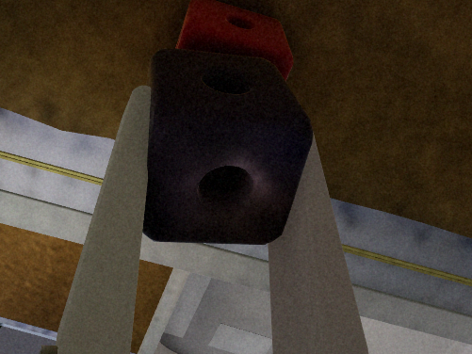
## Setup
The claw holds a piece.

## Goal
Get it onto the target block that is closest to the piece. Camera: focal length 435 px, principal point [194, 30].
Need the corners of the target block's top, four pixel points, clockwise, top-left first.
[185, 28], [294, 61], [256, 149], [157, 121]
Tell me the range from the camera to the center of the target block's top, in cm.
12.9 cm
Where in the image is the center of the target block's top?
[222, 92]
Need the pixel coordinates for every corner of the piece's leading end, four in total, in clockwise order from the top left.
[152, 43], [272, 56], [246, 155], [136, 147]
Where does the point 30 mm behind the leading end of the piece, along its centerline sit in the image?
[222, 175]
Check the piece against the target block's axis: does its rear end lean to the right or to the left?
Right
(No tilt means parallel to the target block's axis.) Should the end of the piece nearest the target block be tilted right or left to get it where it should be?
right
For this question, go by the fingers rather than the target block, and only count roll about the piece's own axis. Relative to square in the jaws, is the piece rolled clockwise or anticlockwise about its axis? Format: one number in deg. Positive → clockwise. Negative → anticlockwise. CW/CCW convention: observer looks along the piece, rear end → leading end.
-5
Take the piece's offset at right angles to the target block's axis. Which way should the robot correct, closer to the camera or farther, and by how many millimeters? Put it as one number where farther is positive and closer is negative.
-1.1 mm
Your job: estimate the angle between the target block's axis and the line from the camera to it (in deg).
30°
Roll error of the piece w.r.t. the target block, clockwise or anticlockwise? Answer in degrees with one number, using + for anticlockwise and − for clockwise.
6
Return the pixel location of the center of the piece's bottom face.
[203, 103]
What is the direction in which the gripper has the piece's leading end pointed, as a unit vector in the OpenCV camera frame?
[-0.12, -0.38, 0.92]
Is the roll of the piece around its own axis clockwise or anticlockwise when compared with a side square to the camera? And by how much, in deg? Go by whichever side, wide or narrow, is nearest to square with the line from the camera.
Clockwise, 23°
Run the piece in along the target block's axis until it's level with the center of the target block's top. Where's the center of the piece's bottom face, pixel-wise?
[204, 94]
